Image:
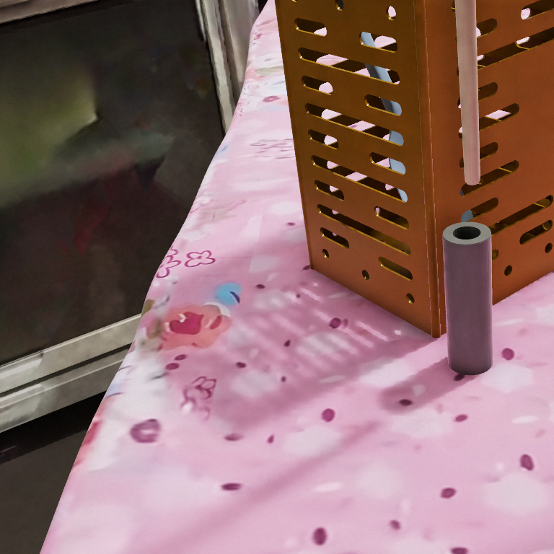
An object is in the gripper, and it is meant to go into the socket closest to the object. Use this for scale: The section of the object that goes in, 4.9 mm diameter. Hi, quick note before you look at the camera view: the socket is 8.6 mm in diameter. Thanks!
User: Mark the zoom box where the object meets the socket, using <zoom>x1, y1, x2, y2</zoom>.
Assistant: <zoom>334, 90, 554, 310</zoom>
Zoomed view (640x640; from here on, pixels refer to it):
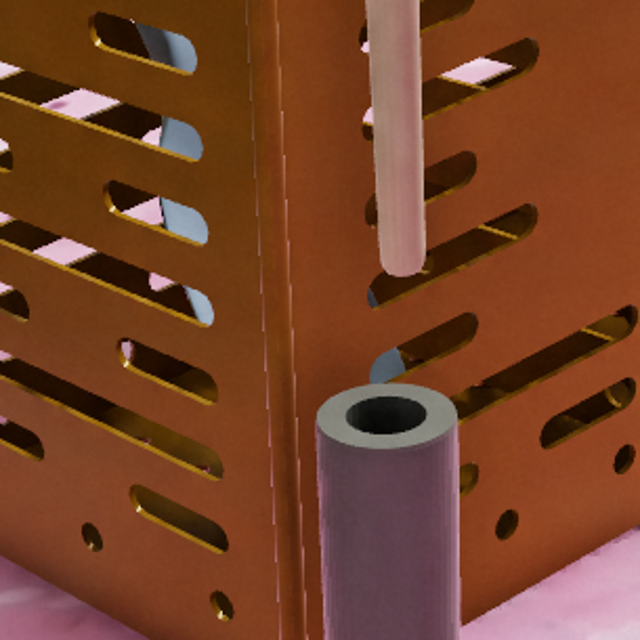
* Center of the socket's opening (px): [386, 415]
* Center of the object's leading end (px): [403, 269]
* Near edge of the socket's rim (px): [386, 434]
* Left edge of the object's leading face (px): [381, 270]
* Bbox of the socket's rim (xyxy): [345, 396, 427, 434]
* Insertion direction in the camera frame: [0.13, 0.85, 0.50]
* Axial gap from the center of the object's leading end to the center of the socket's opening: 19 mm
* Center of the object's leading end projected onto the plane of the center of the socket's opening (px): [406, 430]
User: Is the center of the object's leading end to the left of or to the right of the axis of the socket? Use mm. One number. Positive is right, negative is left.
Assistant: +2
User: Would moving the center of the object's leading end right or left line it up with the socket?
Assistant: Left
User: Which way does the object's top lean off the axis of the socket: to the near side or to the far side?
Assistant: Near side
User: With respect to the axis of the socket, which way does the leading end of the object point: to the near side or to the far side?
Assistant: Far side
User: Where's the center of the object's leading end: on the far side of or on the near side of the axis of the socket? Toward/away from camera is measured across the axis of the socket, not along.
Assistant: Near side
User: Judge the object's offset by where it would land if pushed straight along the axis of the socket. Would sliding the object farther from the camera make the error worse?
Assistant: No
